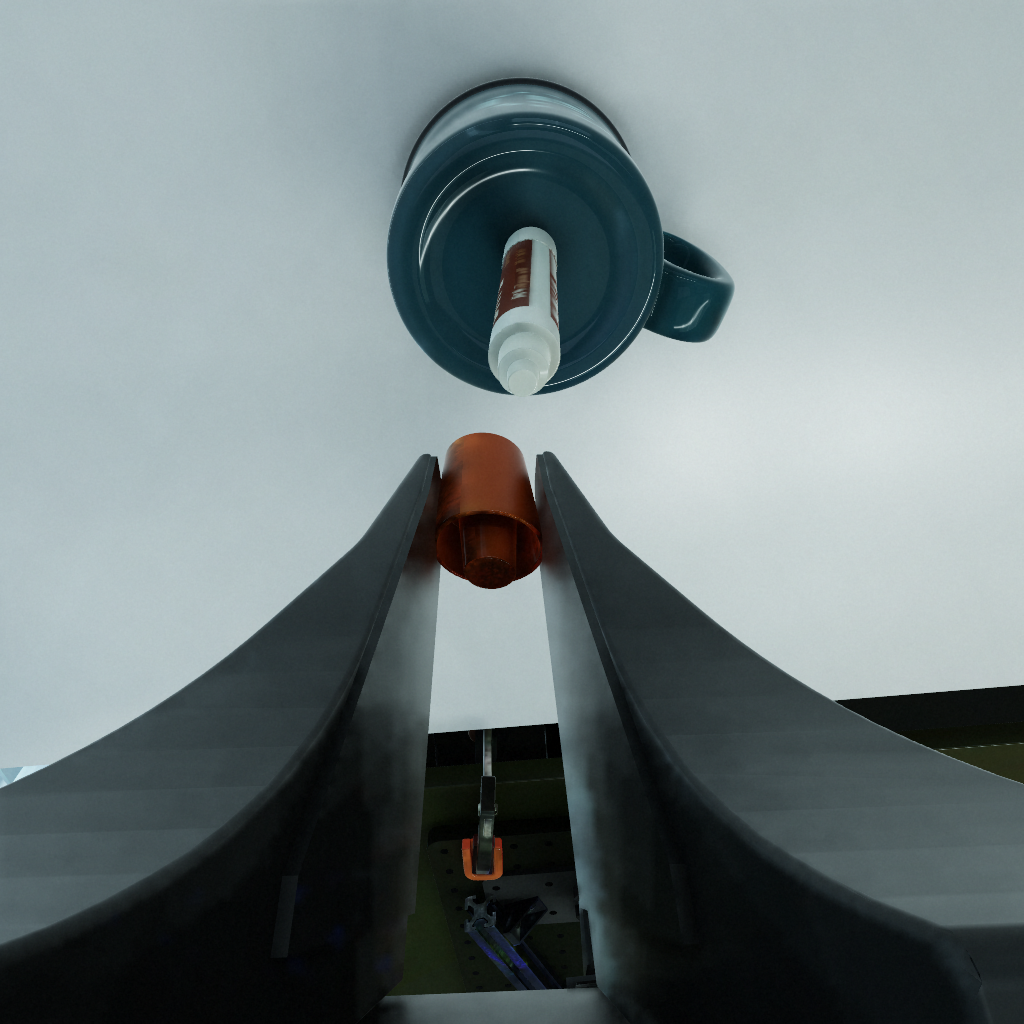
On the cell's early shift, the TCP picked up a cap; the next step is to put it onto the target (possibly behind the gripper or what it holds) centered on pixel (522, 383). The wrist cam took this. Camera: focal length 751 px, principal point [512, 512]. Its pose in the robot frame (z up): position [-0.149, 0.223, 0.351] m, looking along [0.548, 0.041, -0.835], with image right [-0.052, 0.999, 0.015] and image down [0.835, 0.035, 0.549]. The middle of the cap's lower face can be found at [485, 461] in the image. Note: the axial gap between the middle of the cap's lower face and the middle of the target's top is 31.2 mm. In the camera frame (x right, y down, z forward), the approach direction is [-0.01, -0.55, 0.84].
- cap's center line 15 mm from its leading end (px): [482, 521]
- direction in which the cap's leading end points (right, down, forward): [0.00, -0.73, 0.69]
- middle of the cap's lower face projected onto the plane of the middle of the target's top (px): [487, 391]
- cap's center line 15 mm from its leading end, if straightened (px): [484, 506]
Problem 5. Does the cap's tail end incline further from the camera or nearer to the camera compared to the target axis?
further
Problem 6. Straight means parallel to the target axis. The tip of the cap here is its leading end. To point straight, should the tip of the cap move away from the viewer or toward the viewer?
away
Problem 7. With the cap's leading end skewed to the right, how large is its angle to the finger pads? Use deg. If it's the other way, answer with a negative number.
2
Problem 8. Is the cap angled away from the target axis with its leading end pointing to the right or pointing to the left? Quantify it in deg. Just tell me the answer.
1° right
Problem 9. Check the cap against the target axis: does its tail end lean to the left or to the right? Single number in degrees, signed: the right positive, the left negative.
-1
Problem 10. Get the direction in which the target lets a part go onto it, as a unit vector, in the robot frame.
[0.00, 0.00, -1.00]
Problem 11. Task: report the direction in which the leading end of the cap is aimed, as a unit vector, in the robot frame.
[-0.23, 0.00, -0.97]
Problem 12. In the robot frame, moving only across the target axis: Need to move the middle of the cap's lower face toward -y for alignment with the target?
no
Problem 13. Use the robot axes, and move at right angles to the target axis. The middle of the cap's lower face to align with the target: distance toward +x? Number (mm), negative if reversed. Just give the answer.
-2
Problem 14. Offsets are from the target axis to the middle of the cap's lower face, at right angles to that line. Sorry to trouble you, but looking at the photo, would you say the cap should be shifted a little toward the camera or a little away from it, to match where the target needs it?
toward
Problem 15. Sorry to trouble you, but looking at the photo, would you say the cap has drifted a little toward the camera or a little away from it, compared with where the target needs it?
away
